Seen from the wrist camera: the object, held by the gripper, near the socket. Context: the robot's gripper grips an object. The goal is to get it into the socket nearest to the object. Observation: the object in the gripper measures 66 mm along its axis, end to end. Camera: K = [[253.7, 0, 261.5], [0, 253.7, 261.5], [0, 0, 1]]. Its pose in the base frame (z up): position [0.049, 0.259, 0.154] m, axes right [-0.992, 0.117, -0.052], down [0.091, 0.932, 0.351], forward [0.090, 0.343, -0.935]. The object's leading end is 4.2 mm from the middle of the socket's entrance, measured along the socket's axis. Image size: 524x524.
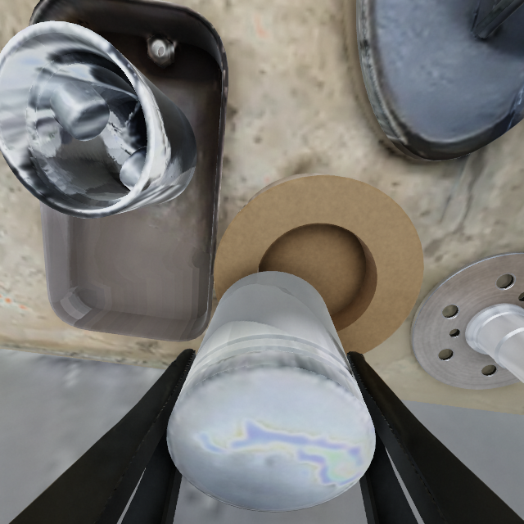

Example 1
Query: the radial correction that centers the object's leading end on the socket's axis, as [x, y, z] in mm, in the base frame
[-23.6, -18.5, 0.0]

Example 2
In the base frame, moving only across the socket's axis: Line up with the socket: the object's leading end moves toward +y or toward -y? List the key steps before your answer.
Move to the right ≈ 24.2 mm, along [-1.00, -0.03, 0.00]
Move away from the viewer ≈ -17.7 mm, along [-0.03, 1.00, 0.00]
y: 24.2 × -0.03 + -17.7 × 1.0 = -18.4 mm
Answer: -y

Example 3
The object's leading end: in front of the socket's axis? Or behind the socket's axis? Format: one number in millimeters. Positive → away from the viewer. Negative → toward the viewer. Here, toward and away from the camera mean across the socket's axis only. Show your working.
Leading end at [271, 324], socket at [315, 284]
Gap along the axis ≈ 4.2 mm
Pushed straight in, it lands at [271, 319]
Its miss has a component of 30.8 px away from the viewer
Scale that way ≈ 1.74 px/mm
Offset = 30.8 / 1.74 = 17.7 mm
Answer: 17.7

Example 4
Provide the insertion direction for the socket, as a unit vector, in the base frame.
[0.00, 0.00, -1.00]

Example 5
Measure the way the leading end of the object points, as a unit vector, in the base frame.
[0.02, 0.00, -1.00]

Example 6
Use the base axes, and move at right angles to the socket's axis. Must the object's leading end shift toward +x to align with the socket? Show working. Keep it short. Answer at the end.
Move to the right ≈ 24.2 mm, along [-1.00, -0.03, 0.00]
Move away from the viewer ≈ -17.7 mm, along [-0.03, 1.00, 0.00]
x: 24.2 × -1.0 + -17.7 × -0.03 = -23.7 mm
Answer: No

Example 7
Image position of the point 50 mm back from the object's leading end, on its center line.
[272, 414]

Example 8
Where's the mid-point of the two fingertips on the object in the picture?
[270, 361]

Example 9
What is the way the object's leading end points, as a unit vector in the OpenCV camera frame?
[0.03, -0.35, 0.94]

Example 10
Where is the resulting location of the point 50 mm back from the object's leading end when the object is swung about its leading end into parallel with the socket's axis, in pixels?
[268, 414]
